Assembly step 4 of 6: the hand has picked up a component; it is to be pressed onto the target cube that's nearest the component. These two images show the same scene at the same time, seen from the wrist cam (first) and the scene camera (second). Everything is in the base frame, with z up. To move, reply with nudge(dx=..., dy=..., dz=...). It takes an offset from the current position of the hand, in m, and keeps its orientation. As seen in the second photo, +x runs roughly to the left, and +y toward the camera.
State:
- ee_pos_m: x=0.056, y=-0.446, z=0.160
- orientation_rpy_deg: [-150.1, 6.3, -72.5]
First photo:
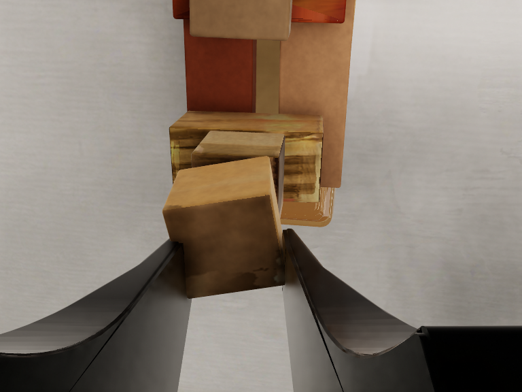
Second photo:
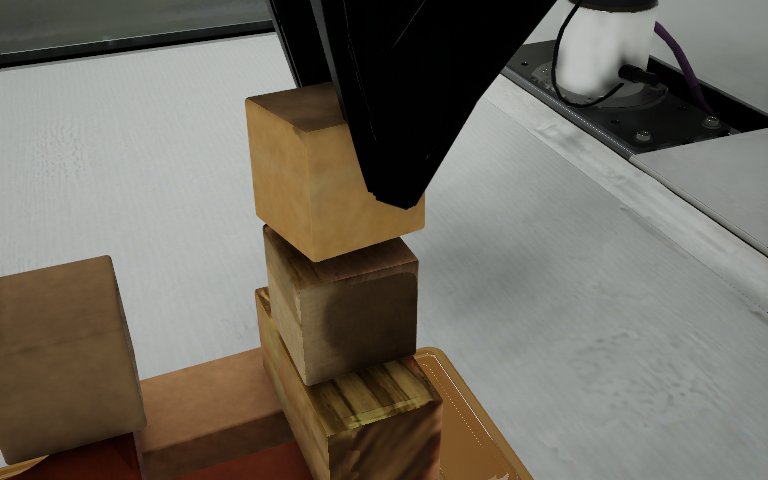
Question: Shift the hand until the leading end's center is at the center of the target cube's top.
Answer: nudge(dx=0.000, dy=0.000, dz=-0.005)
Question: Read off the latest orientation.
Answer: [-150.1, 6.3, -72.5]
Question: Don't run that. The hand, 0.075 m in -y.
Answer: nudge(dx=0.000, dy=-0.075, dz=0.000)
